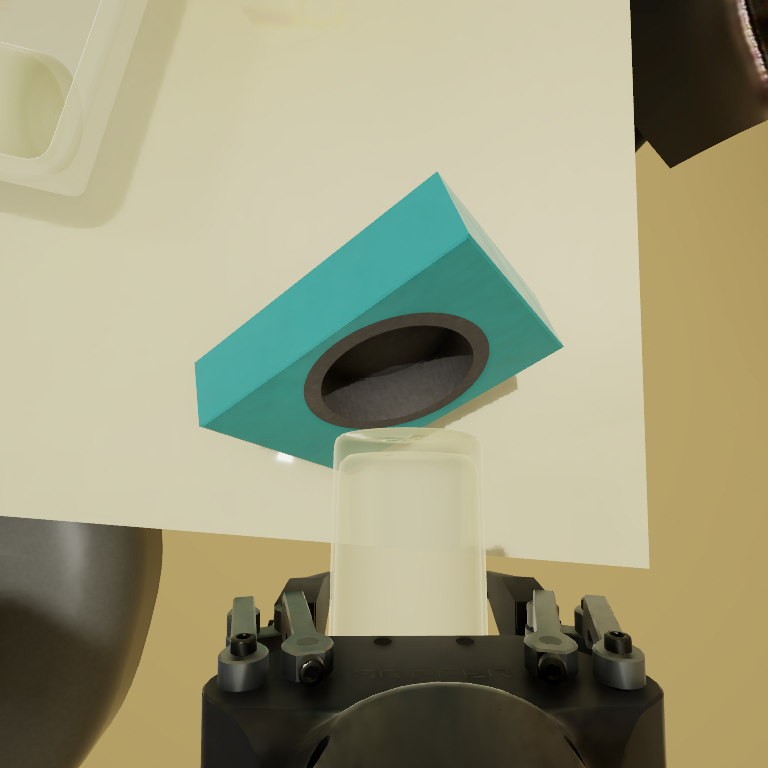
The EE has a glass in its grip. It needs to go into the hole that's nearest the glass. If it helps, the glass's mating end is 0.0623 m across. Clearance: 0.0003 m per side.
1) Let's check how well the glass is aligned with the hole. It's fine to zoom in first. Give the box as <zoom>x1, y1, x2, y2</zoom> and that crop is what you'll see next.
<zoom>200, 230, 640, 670</zoom>
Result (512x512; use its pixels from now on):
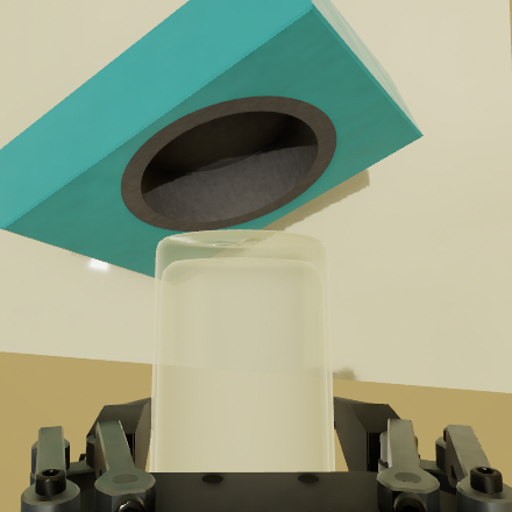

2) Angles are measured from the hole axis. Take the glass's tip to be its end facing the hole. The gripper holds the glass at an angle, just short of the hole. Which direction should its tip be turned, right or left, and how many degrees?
Left, 18 degrees

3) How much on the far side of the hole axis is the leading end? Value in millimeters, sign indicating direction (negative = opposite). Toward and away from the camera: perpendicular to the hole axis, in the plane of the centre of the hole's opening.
24.6

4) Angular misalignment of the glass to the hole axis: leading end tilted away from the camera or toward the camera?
toward

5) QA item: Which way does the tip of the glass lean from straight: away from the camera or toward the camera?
The tip leans 19° toward the camera.

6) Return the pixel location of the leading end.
(241, 239)

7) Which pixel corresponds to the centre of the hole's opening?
(231, 172)

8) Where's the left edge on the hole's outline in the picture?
(144, 200)

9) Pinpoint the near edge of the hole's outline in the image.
(214, 118)

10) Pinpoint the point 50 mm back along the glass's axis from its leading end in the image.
(241, 382)

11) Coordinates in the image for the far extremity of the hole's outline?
(243, 214)

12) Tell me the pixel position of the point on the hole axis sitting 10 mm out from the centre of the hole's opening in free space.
(238, 196)

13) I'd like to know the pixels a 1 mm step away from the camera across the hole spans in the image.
1.6

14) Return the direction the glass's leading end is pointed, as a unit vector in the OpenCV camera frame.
[0.01, -0.98, 0.22]

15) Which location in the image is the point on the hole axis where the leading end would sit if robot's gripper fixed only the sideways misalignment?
(241, 204)

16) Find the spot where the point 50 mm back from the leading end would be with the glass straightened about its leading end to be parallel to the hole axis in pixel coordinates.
(283, 372)

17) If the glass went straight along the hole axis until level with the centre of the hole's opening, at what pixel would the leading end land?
(231, 209)

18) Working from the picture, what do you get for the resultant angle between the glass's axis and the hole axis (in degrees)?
26 degrees
